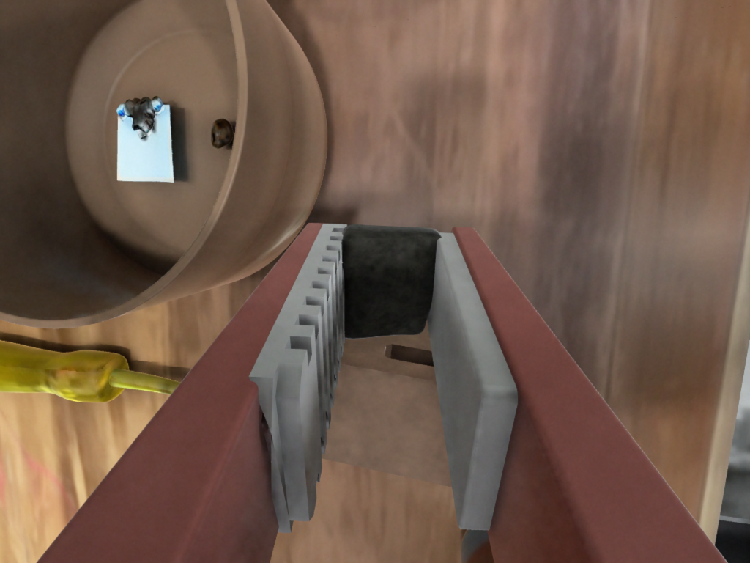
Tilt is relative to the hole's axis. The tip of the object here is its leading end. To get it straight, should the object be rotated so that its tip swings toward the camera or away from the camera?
Toward the camera
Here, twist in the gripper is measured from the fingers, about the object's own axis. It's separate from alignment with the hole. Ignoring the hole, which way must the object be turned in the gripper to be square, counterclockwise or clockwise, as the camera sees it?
It must be turned clockwise in the gripper.
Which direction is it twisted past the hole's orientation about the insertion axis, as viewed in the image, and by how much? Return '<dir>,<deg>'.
counterclockwise,20
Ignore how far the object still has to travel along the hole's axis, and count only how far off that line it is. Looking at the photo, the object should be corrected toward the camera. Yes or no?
No
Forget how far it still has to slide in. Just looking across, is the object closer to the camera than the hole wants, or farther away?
closer
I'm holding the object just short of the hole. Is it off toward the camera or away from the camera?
It's off toward the camera.
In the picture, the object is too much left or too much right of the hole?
Too much left
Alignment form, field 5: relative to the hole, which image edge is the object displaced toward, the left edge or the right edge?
Left edge
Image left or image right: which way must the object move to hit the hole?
Image right
